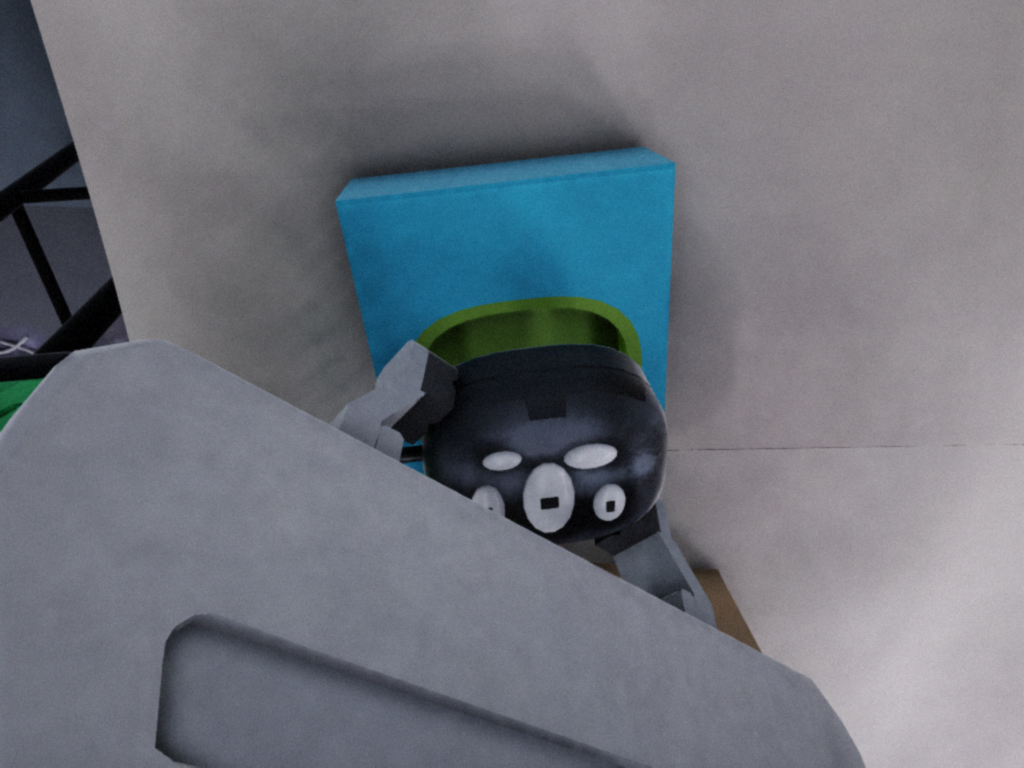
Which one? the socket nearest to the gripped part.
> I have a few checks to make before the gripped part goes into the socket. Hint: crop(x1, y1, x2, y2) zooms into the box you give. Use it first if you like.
crop(360, 240, 740, 620)
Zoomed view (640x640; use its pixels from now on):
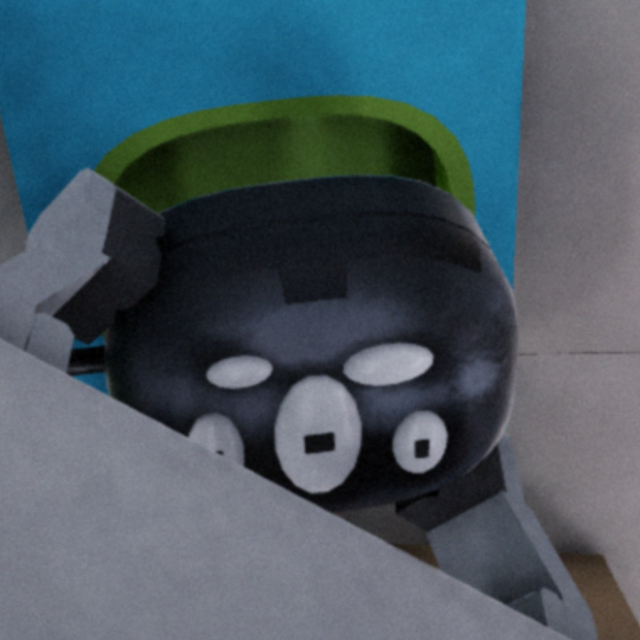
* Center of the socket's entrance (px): (281,254)
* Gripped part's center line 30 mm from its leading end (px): (324,425)
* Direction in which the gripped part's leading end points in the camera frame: [-0.10, -0.55, 0.83]
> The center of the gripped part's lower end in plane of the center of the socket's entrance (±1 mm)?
No
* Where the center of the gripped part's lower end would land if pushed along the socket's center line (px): (285,249)
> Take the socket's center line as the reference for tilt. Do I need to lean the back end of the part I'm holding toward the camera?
Yes.
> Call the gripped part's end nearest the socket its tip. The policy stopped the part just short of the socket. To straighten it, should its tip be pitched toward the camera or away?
Its tip should be pitched away from the camera.
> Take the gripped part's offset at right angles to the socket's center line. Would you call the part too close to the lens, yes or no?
Yes
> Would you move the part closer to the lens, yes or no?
No
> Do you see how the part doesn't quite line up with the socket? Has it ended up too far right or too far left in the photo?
It's ended up too far right.
